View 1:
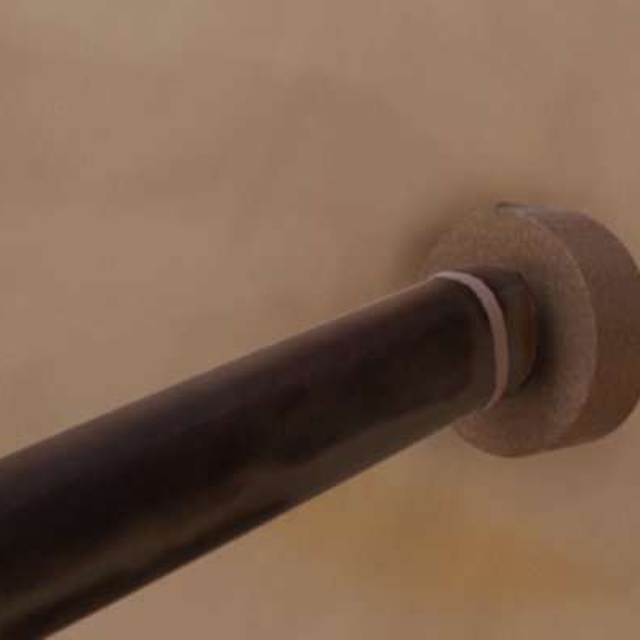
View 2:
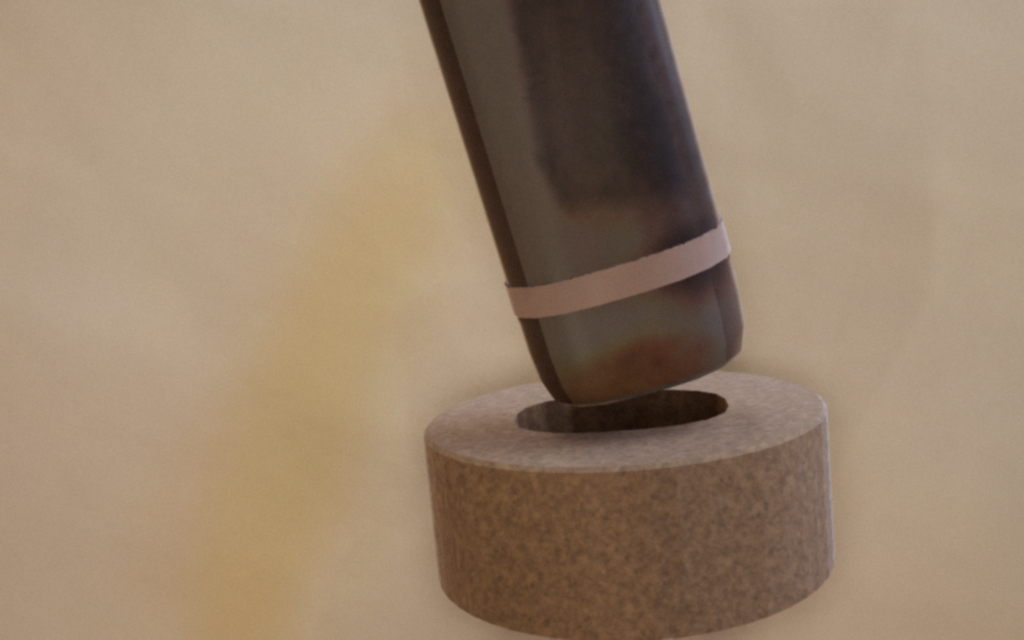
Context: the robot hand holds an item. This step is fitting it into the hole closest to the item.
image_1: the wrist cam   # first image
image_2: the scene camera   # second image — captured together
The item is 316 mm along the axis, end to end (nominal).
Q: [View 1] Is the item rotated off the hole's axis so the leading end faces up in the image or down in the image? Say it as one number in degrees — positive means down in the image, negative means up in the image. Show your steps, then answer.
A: Leading end at (501, 321)
50 mm back along its center line: (363, 387)
If it were straight, that would be at (343, 335)
The difference has a component of 53.6 px down in the image
At about 4.81 px/mm, that's 53.6 / 4.81 = 11.1 mm
Its tail end leans asin(11.1 / 50) = 13° that way, so its leading end points up in the image
Answer: -13
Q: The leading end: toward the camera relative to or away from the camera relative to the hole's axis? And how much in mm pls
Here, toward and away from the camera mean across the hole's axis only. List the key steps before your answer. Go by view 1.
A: View 1: leading end at (501, 321), hole at (496, 331)
View 2: leading end at (647, 372), hole at (620, 410)
Let g be the gap along the axis, d the offset away from view 1's camera, and s the offset downward in view 1
s ≈ -2.5 mm
In view 1 it looks -1.5 mm out along the axis: 0.68 g + 0.73 d = -1.5
In view 2 it looks 5.2 mm out along the axis: 0.97 g + 0.23 d - 0.05 s = 5.2
Solving: g = 7.3 mm, d = -8.9 mm
Answer: Toward, 8.9 mm
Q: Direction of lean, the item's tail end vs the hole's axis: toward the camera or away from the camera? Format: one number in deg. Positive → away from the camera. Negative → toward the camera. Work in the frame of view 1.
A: -4
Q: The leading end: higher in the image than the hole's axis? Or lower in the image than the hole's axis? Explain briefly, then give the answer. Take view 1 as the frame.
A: Leading end at (501, 321), hole at (496, 331)
Gap along the axis ≈ 7.2 mm
Pushed straight in, it lands at (521, 319)
Its miss has a component of 10.1 px up in the image
Scale that way ≈ 4.1 px/mm
Offset = 10.1 / 4.1 = 2.5 mm
Answer: Higher
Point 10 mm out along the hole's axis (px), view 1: (469, 334)
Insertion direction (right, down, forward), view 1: [0.74, 0.05, 0.67]
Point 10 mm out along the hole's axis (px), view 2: (615, 346)
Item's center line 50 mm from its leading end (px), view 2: (548, 34)
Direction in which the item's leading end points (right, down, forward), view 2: [0.30, 0.93, 0.23]
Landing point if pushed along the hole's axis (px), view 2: (651, 420)
